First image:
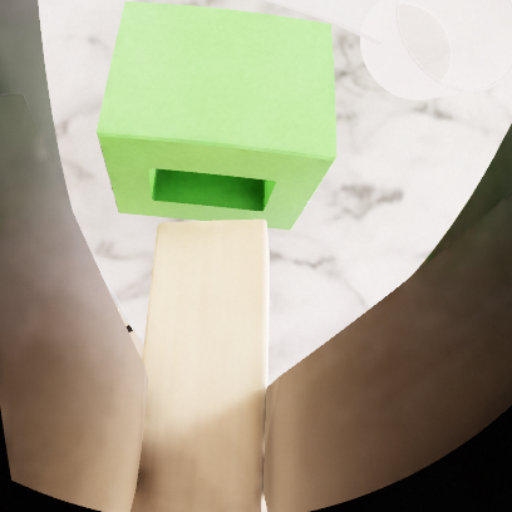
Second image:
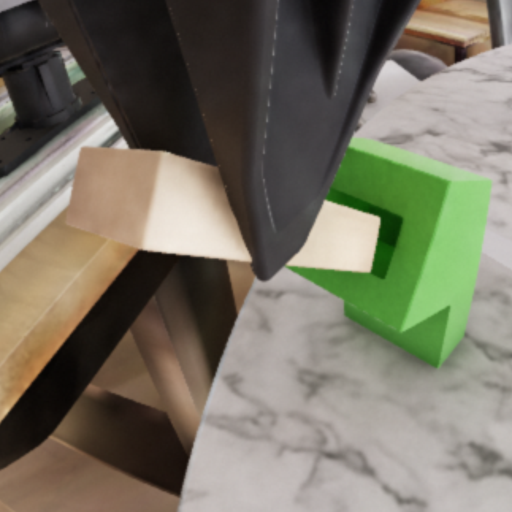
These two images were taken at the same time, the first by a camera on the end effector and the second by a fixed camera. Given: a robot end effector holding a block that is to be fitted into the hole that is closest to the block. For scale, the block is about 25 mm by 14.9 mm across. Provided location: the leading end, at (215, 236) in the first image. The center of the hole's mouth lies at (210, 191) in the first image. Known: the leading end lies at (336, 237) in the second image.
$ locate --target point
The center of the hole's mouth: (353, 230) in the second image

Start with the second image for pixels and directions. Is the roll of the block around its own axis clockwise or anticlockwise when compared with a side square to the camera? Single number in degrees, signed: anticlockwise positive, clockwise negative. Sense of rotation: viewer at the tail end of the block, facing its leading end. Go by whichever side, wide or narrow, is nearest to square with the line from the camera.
0
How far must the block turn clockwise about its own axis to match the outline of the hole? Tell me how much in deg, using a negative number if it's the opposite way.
13
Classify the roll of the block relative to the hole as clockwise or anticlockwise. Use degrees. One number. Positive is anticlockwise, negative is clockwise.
13
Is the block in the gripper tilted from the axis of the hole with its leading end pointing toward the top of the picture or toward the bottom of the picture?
down
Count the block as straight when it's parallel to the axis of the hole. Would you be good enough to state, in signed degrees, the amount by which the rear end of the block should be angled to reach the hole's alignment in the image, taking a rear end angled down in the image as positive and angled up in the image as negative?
+10°
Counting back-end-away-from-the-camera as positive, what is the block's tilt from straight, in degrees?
-7 degrees
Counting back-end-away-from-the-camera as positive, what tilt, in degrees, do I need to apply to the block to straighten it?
7 degrees
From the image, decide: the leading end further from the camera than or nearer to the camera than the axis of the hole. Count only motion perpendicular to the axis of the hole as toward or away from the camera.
nearer
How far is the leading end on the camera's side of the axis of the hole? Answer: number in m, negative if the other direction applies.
0.002
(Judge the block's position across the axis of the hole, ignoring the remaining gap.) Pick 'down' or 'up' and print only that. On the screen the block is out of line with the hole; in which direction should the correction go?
up
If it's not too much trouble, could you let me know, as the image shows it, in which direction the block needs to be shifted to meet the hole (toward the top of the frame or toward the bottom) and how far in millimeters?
Toward the top of the frame, 1 mm
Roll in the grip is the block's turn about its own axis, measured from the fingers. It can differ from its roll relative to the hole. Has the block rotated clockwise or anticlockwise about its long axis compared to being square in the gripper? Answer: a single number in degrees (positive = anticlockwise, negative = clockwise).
12
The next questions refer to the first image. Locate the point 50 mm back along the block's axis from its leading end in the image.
(202, 450)
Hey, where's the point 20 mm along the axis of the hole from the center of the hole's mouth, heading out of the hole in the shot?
(203, 269)
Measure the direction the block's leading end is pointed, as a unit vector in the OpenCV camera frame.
[0.06, -0.89, 0.45]
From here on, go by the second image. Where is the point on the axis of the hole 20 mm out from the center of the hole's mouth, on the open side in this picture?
(312, 237)
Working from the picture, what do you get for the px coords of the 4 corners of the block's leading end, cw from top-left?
(305, 205), (382, 217), (371, 273), (295, 255)
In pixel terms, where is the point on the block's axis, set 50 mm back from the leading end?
(210, 212)
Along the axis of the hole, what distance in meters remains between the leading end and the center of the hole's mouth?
0.012 m
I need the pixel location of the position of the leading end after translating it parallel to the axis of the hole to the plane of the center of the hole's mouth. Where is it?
(359, 233)
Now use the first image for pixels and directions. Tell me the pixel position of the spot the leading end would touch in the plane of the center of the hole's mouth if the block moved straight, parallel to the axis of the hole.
(219, 192)
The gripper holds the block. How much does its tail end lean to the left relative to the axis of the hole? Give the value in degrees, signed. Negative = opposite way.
-1
